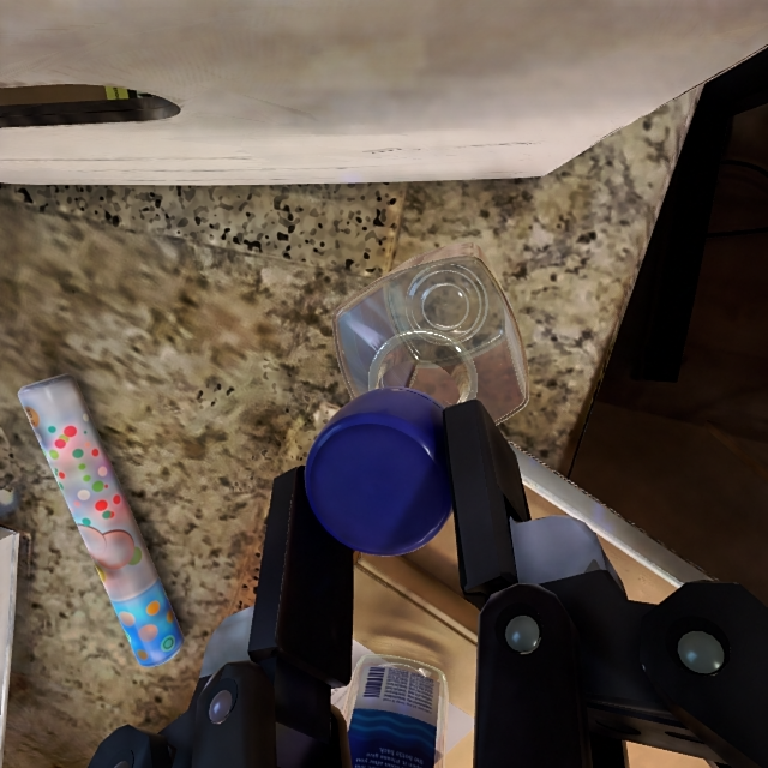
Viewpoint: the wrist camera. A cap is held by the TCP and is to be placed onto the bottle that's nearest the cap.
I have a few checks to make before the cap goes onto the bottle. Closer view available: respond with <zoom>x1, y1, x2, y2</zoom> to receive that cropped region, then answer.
<zoom>240, 340, 510, 610</zoom>
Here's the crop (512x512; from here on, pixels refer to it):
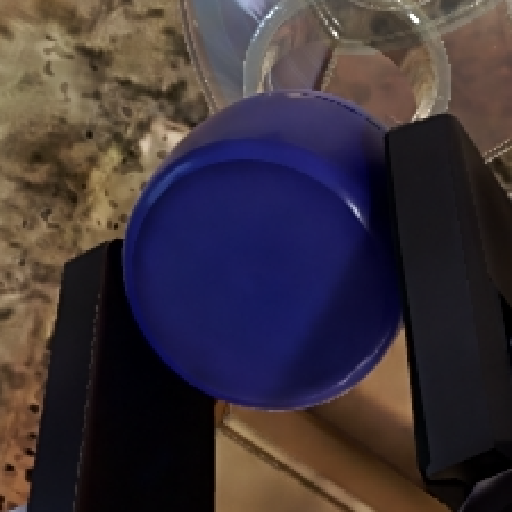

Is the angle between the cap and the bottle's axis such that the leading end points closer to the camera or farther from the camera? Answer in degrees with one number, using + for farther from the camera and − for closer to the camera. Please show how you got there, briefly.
If it were straight, the cap would be seen about 24° from end-on
It's seen about 23° from end-on
Its back end leans 24 - 23 = 1° closer to the camera, so its leading end points farther from the camera
Answer: 1

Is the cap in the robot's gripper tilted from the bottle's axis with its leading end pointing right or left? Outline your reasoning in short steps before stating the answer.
Leading end at [301, 210]
20 mm back along its center line: [259, 277]
If it were straight, that would be at [276, 289]
The difference has a component of 20.1 px left
At about 10.1 px/mm, that's 20.1 / 10.1 = 2.0 mm
Its back end leans asin(2.0 / 20) = 6° that way, so its leading end points right
Answer: Right

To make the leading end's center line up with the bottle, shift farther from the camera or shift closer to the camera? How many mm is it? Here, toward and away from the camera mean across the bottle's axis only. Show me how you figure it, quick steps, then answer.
Leading end at [301, 210], bottle at [334, 119]
Gap along the axis ≈ 23.2 mm
Pushed straight on, it lands at [322, 143]
Its miss has a component of 26.6 px farther from the camera
Scale that way ≈ 6.83 px/mm
Offset = 26.6 / 6.83 = 3.9 mm
Answer: Closer, 3.9 mm
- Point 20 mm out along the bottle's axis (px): [318, 172]
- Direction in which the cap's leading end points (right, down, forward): [0.24, -0.22, 0.95]
